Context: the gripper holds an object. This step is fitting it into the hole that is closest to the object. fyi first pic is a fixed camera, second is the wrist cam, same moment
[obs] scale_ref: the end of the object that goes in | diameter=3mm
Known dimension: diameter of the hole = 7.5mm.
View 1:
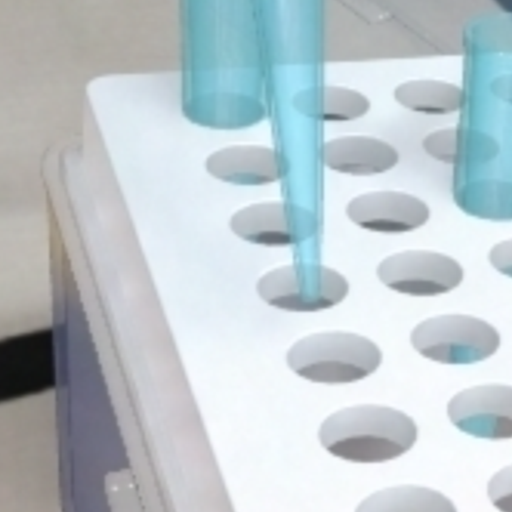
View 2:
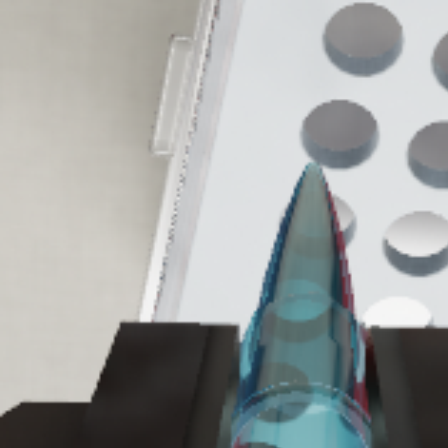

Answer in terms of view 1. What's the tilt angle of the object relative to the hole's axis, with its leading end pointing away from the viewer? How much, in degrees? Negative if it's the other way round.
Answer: -15

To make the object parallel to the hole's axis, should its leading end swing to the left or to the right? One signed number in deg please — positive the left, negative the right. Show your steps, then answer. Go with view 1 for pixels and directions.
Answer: Leading end at (310, 297)
20 mm back along its center line: (293, 68)
If it were straight, that would be at (324, 93)
The difference has a component of 33.9 px to the left
At about 13.47 px/mm, that's 33.9 / 13.47 = 2.5 mm
Its tail end leans asin(2.5 / 20) = 7° that way, so its leading end points to the right
Answer: 7

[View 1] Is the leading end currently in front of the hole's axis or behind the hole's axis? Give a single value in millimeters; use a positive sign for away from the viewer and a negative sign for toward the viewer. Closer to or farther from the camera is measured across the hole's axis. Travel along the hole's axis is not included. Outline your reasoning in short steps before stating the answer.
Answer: View 1: leading end at (310, 297), hole at (334, 354)
View 2: leading end at (313, 168), hole at (340, 135)
Let g be the gap along the axis, d the offset away from view 1's camera, and s the offset to the right in view 1
s ≈ -2.2 mm
In view 1 it looks 4.7 mm out along the axis: 0.79 g + 0.61 d + 0.01 s = 4.7
In view 2 it looks 3.2 mm out along the axis: 0.48 g - 0.77 d + 0.41 s = 3.2
Solving: g = 6.8 mm, d = -1.1 mm
Answer: -1.1
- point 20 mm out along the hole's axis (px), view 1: (349, 160)
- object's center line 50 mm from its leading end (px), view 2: (305, 343)
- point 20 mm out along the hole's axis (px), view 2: (338, 244)
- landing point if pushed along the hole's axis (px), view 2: (314, 134)
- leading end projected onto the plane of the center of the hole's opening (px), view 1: (306, 362)

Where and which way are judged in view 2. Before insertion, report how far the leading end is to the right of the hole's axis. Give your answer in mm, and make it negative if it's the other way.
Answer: -2.5

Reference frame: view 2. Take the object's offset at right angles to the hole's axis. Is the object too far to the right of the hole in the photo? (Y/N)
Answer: N

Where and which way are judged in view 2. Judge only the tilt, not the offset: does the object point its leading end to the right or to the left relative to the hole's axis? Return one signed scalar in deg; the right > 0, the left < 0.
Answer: 0
